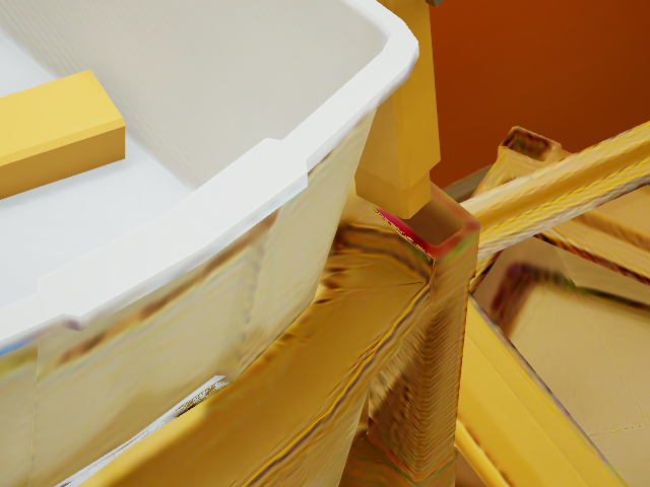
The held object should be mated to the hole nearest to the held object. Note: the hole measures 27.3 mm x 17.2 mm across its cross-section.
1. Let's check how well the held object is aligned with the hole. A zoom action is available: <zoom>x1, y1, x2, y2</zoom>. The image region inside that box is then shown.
<zoom>280, 80, 490, 290</zoom>
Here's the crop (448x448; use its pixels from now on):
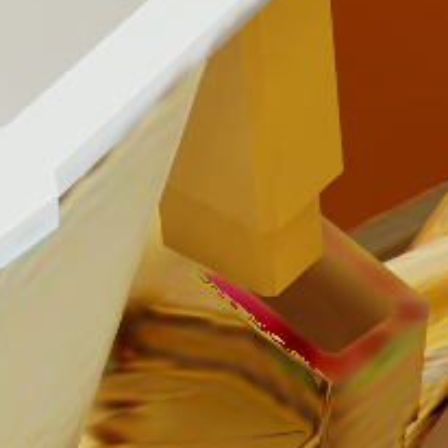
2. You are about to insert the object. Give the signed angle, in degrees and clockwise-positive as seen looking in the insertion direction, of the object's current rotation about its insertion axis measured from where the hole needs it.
-8°
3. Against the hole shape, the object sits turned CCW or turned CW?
CCW
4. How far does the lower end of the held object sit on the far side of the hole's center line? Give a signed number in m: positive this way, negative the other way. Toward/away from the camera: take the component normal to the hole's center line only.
0.005
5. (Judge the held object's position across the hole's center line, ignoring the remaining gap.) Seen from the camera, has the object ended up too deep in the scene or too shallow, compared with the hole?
Too deep
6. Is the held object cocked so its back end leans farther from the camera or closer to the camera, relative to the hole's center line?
Farther
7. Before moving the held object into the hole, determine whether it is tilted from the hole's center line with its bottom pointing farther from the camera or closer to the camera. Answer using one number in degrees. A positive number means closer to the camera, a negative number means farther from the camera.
5
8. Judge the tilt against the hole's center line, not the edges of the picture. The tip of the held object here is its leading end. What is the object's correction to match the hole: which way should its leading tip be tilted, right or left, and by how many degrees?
Left, 6 degrees
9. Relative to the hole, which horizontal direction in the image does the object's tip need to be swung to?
Left
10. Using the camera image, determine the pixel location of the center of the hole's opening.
(312, 288)
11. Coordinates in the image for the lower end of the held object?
(241, 244)
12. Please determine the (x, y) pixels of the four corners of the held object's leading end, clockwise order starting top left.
(154, 241), (213, 189), (329, 248), (271, 301)
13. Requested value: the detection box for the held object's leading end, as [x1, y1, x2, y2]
[154, 189, 329, 301]
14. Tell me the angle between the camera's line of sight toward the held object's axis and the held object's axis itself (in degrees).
47
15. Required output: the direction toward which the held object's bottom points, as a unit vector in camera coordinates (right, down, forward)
[0.09, 0.71, 0.70]
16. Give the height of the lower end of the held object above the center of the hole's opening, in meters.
0.005
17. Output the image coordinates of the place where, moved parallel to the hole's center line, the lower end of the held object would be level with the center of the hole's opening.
(241, 262)
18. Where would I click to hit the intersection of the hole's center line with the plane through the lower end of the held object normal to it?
(313, 270)
